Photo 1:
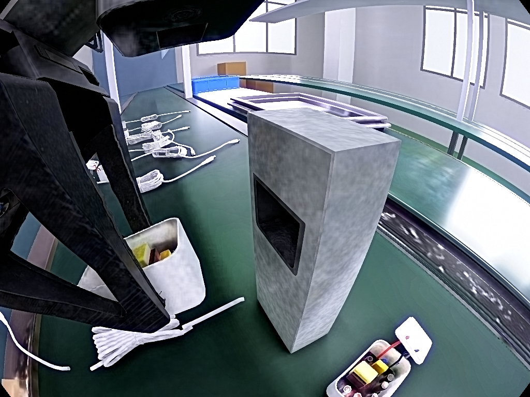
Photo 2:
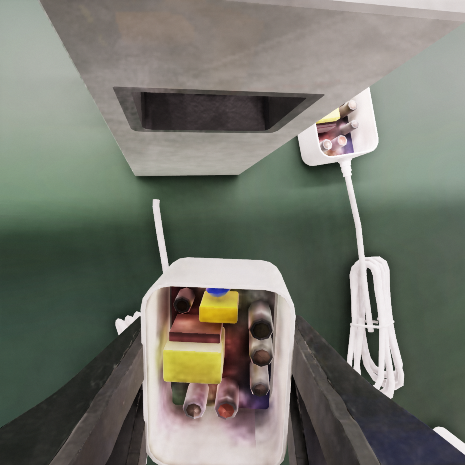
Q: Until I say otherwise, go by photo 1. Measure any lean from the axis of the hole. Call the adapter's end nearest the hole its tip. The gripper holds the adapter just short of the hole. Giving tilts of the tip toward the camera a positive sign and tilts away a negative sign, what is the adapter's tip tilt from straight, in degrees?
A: +9°

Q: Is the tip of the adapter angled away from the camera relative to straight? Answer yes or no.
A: no

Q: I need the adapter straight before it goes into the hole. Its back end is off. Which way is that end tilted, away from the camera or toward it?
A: Away from the camera.

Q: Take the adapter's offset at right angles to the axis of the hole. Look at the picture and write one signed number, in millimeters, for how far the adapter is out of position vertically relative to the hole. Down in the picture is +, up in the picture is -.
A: +2 mm

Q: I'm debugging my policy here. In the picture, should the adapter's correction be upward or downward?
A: Upward

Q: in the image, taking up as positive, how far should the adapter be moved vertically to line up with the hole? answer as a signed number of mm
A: +2 mm

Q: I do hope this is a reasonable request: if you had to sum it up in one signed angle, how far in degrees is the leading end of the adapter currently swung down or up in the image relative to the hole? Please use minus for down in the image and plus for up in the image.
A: +6°

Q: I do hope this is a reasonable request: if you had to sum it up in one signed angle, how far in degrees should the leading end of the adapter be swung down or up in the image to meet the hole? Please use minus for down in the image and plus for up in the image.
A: -6°

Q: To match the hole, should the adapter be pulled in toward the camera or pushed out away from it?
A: Pulled in

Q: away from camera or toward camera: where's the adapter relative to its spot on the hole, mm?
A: away from camera, 1 mm
